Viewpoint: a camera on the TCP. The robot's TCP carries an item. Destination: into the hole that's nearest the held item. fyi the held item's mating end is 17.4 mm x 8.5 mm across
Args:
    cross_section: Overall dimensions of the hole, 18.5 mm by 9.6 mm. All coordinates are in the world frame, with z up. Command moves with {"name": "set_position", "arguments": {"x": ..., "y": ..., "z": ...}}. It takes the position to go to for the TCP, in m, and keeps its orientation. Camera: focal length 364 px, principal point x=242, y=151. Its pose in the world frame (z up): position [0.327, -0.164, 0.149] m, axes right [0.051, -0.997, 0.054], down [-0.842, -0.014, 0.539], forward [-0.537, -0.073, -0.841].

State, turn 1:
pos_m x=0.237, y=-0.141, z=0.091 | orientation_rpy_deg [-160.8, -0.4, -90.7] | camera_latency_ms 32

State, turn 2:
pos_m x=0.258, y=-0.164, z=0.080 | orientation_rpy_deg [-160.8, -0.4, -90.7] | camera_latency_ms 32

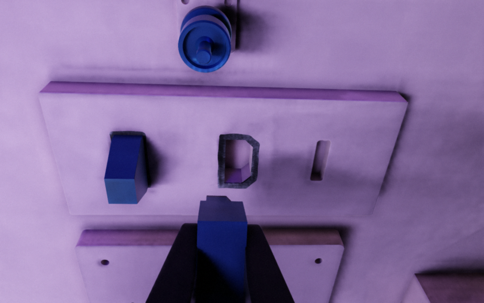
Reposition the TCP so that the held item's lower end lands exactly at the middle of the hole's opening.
{"name": "set_position", "arguments": {"x": 0.264, "y": -0.170, "z": 0.056}}

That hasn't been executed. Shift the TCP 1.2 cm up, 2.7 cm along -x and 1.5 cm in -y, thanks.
{"name": "set_position", "arguments": {"x": 0.231, "y": -0.179, "z": 0.092}}
